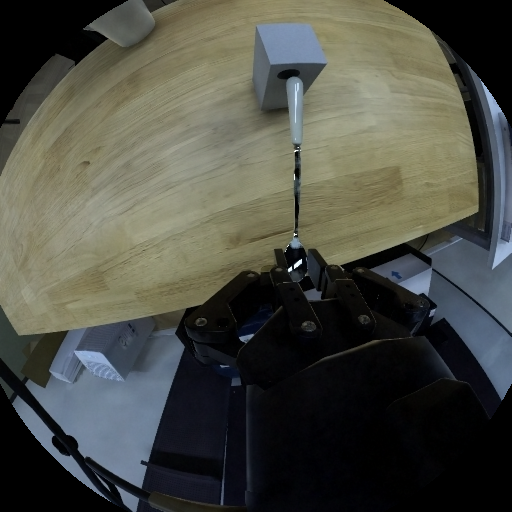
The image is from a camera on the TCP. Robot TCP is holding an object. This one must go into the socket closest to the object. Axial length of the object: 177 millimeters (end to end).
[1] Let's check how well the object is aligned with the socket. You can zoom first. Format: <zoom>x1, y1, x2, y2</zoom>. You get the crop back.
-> <zoom>250, 60, 350, 160</zoom>
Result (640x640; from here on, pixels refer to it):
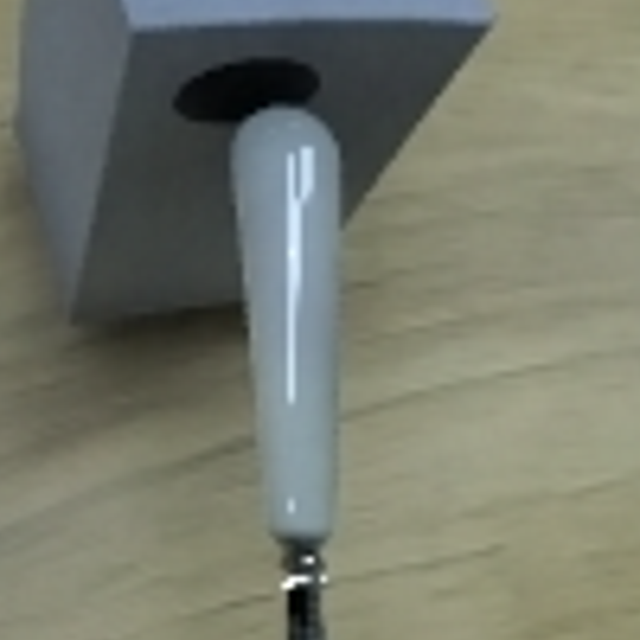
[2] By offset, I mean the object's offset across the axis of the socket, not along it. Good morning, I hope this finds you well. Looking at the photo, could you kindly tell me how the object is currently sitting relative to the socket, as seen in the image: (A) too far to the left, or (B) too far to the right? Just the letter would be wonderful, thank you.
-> B
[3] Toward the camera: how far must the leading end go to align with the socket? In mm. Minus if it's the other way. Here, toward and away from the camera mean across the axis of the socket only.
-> 2.7
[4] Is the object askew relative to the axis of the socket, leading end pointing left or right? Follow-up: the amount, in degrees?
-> 11.4° right
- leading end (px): [282, 110]
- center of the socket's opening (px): [247, 92]
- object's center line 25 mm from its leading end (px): [292, 273]
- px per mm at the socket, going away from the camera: 3.4
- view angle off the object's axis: 61.8°
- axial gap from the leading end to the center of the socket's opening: 2.5 mm
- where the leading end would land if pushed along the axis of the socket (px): [277, 95]
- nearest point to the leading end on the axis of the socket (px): [252, 107]
